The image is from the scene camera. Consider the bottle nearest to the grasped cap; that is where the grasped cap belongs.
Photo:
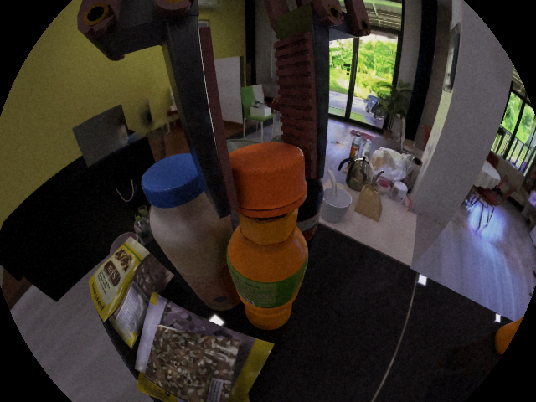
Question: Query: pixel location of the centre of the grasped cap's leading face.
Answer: (267, 193)
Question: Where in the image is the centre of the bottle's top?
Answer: (266, 200)
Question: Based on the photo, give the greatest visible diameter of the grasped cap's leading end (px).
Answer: 79
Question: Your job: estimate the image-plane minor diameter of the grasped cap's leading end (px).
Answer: 41
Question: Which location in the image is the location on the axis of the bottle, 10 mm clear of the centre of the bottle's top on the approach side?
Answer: (266, 180)
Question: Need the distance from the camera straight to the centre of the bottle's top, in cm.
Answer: 8.1 cm
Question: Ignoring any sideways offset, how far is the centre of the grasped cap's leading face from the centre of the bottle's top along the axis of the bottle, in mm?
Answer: 3.5 mm
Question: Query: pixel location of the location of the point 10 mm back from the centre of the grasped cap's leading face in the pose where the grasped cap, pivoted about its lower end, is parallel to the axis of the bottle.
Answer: (267, 172)
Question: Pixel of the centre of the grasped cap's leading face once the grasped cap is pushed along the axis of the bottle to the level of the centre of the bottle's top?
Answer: (267, 199)
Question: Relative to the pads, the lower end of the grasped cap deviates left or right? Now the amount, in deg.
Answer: 0°
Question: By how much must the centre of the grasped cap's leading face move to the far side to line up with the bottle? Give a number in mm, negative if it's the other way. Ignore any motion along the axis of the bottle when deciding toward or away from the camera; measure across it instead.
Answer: -0.2
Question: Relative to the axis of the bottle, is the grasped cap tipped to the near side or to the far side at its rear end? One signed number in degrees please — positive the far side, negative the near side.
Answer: 9
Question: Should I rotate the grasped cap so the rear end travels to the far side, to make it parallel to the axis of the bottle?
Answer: no
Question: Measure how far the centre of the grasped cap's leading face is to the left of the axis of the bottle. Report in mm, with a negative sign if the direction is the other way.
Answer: -0.2
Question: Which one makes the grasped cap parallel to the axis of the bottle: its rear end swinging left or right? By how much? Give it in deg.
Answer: 5° right
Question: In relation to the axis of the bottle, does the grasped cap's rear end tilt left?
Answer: yes
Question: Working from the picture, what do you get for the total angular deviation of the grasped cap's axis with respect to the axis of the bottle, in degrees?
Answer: 10
